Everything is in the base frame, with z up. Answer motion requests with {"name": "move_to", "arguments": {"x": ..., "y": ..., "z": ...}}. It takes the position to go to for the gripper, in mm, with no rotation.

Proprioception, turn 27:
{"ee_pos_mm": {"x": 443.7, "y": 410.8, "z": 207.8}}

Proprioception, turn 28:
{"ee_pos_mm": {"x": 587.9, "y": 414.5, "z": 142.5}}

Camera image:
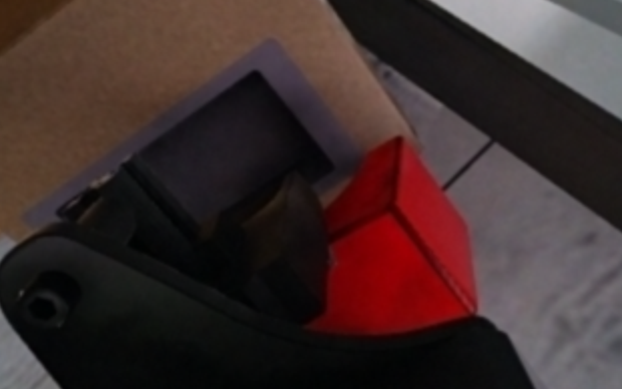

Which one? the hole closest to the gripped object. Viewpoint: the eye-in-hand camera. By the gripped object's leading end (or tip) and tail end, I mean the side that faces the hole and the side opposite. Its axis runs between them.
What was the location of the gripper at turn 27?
{"x": 443.7, "y": 410.8, "z": 207.8}
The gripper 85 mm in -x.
{"name": "move_to", "arguments": {"x": 502.9, "y": 414.5, "z": 142.5}}
